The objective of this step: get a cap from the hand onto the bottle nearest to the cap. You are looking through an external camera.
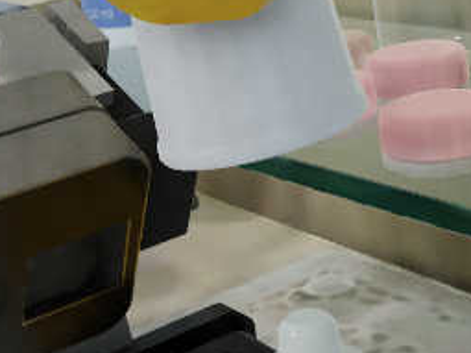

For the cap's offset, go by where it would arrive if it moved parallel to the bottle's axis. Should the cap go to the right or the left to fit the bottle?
It should go to the right.

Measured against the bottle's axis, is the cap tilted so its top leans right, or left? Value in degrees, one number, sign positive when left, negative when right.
6

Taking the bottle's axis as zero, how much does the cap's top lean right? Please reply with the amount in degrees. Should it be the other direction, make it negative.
-6

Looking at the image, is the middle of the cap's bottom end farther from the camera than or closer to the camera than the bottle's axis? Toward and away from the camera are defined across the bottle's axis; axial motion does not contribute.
Farther

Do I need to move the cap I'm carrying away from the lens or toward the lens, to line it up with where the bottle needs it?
I need to move it toward the lens.

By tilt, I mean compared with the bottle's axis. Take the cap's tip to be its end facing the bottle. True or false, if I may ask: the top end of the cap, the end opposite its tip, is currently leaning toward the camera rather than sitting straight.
False

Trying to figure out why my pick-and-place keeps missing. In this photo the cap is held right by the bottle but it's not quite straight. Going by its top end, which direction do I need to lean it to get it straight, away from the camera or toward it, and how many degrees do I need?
Toward the camera, 3°

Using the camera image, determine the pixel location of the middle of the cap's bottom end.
(264, 132)

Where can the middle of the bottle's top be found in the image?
(305, 316)

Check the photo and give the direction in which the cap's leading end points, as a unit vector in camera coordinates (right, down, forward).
[0.26, 0.92, 0.30]

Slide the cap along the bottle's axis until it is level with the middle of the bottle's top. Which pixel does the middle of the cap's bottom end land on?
(293, 315)
